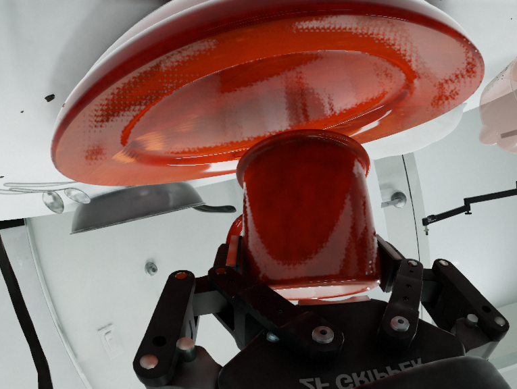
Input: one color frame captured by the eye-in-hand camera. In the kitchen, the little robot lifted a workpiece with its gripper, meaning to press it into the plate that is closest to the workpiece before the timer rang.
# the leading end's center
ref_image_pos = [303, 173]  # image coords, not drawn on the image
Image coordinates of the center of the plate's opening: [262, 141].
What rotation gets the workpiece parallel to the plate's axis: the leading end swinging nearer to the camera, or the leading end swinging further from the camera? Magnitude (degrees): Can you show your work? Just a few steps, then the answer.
If it were straight, the workpiece would be seen about 88° from end-on
It's seen about 57° from end-on
Its rear end leans 88 - 57 = 31° nearer to the camera, so its leading end points further from the camera
Answer: nearer, 31°
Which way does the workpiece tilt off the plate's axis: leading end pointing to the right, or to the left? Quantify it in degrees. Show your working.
Leading end at [303, 173]
50 mm back along its center line: [309, 243]
If it were straight, that would be at [318, 243]
The difference has a component of 10.9 px to the left
At about 1.53 px/mm, that's 10.9 / 1.53 = 7.1 mm
Its rear end leans asin(7.1 / 50) = 8° that way, so its leading end points to the right
Answer: right, 8°
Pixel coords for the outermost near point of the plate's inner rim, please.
[199, 48]
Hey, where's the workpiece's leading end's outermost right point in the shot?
[368, 166]
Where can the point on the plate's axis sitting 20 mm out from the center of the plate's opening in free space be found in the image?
[269, 171]
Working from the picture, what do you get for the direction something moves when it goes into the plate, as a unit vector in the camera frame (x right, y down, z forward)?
[-0.22, -0.97, 0.00]
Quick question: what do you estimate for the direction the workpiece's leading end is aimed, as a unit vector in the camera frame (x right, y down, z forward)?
[0.01, -0.88, 0.48]
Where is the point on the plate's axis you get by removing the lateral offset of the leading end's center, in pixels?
[271, 180]
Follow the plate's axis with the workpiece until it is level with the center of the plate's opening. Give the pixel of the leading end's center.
[294, 137]
